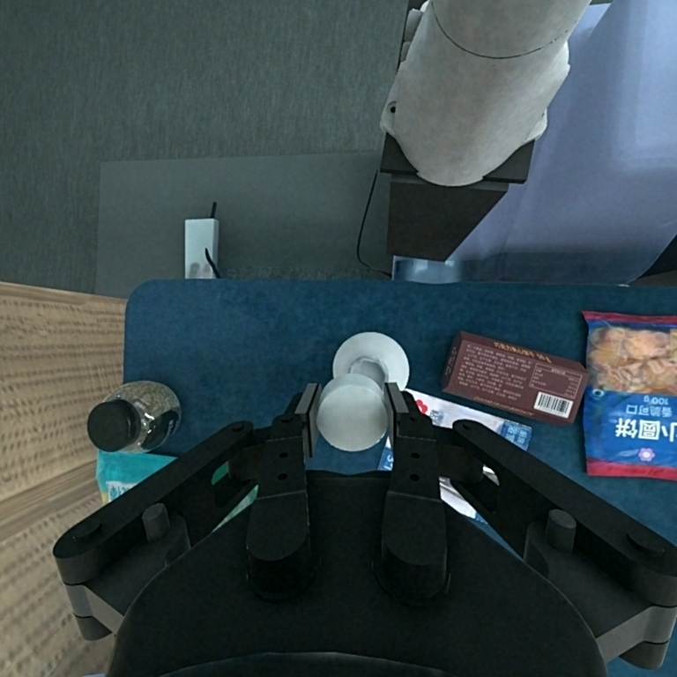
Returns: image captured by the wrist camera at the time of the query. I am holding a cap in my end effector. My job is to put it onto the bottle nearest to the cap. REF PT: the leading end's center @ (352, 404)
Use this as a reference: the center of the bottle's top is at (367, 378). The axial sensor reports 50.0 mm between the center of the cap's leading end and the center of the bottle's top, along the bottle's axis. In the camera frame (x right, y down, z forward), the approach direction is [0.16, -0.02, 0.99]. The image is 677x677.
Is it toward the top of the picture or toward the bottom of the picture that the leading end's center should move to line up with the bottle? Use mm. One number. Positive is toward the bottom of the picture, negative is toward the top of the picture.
-6.1
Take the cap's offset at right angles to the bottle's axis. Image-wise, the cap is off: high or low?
Low
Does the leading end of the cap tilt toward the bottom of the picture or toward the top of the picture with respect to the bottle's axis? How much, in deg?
up, 9.6 degrees
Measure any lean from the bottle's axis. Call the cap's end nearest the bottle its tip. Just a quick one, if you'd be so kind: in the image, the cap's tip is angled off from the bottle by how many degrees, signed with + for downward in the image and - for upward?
-9.6°
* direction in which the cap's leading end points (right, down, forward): [0.05, -0.19, 0.98]
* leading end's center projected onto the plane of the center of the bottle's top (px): (359, 386)
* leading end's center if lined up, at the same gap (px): (362, 393)
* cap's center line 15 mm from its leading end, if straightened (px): (348, 412)
